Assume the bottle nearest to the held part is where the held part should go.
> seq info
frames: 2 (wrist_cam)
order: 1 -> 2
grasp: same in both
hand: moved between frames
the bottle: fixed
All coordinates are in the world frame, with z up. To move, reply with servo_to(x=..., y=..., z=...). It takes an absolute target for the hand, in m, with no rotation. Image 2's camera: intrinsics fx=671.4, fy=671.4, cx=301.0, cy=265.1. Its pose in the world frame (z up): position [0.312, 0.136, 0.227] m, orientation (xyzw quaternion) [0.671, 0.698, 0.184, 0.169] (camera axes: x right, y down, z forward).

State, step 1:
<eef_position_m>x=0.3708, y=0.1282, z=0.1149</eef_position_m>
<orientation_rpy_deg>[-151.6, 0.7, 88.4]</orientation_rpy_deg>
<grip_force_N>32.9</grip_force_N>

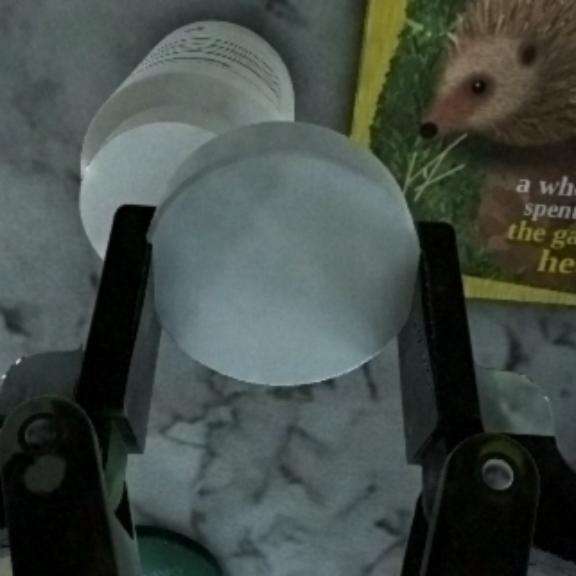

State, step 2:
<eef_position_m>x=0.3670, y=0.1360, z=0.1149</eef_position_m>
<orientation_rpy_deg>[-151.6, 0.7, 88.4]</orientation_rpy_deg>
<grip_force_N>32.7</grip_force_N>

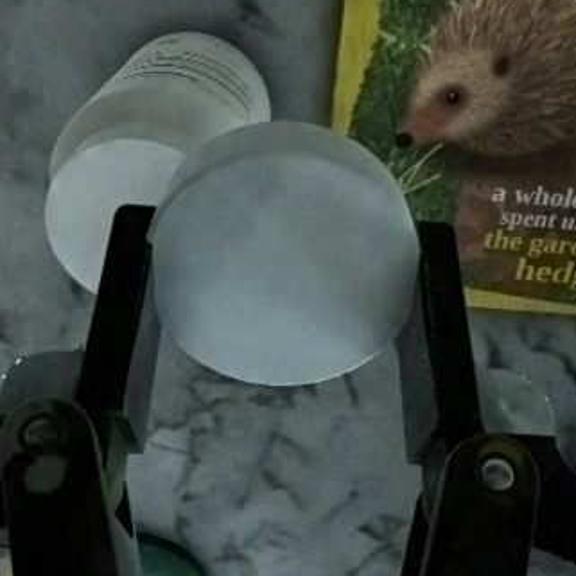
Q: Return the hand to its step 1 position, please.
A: servo_to(x=0.3708, y=0.1282, z=0.1149)
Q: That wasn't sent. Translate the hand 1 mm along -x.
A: servo_to(x=0.3660, y=0.1360, z=0.1149)
